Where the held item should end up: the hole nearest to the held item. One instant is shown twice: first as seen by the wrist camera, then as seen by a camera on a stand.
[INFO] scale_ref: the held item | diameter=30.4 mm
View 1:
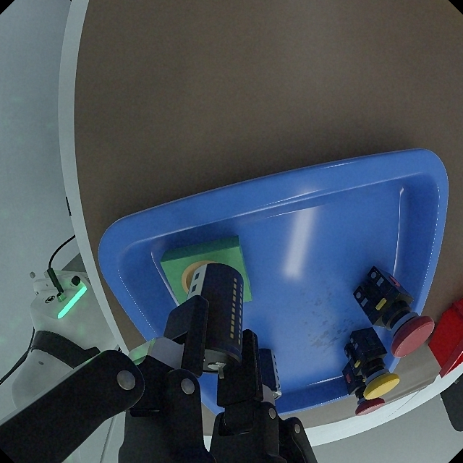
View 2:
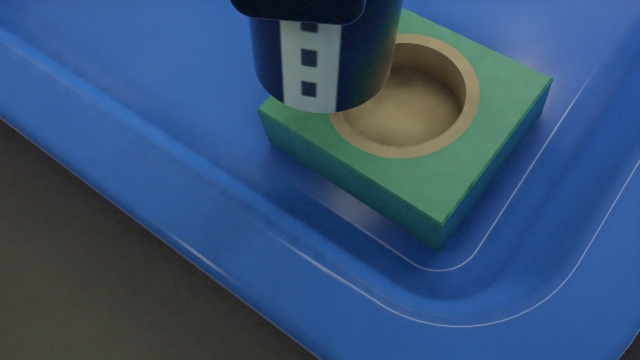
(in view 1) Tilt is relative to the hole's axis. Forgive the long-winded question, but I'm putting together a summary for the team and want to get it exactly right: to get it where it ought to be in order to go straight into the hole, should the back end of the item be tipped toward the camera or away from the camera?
Toward

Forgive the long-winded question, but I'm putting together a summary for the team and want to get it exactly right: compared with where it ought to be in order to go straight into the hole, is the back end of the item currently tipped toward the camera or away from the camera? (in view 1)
Away

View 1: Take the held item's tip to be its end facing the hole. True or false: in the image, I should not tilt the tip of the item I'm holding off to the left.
False

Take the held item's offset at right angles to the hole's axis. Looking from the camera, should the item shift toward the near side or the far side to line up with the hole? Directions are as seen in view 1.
Far side

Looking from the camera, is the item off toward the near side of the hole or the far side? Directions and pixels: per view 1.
Near side

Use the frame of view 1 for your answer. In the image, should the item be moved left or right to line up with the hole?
Left

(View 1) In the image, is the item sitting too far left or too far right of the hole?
Right

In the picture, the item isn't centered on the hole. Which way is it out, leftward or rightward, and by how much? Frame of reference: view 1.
Rightward, 6.2 mm
